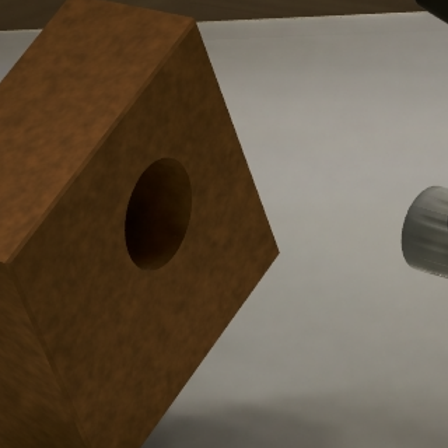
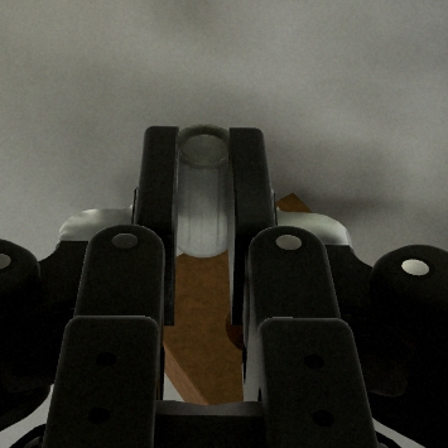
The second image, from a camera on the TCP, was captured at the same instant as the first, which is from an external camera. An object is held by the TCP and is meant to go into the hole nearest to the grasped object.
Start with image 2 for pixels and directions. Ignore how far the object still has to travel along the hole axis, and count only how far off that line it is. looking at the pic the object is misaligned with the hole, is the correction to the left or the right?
to the right
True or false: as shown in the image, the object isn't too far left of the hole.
False
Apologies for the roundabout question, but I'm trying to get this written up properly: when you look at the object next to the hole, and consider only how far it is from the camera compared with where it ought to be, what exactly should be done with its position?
Move it farther from the camera
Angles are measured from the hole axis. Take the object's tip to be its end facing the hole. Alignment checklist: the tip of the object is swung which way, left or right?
left
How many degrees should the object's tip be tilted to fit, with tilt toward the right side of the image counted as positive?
7°
